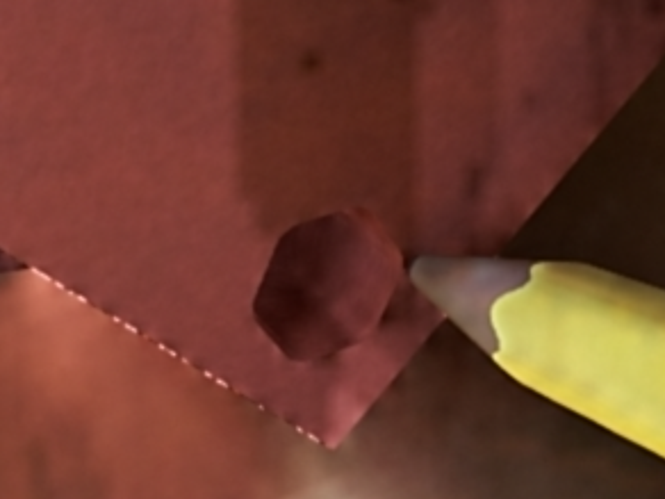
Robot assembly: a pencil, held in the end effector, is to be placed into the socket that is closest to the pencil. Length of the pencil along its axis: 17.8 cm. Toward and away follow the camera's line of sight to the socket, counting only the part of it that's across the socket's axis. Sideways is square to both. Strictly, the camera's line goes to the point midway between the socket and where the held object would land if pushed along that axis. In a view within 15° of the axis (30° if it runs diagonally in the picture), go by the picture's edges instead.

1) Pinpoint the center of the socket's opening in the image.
[328, 287]

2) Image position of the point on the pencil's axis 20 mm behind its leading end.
[587, 340]

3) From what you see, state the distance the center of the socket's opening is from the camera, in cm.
8.3 cm

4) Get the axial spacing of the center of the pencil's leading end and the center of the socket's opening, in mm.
1.0 mm

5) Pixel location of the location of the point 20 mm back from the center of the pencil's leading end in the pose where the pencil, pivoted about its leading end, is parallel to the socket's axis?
[579, 392]

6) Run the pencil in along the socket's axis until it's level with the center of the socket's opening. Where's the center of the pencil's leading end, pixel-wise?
[407, 261]

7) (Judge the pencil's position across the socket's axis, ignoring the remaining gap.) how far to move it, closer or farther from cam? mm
closer, 4.1 mm

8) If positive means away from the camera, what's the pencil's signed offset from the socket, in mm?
+4.1 mm

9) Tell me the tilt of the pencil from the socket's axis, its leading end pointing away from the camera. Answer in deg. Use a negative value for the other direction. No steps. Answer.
6.6

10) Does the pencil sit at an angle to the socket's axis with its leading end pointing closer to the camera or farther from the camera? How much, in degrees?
farther, 6.6°

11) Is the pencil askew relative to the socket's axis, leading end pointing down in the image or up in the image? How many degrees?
down, 6.7°
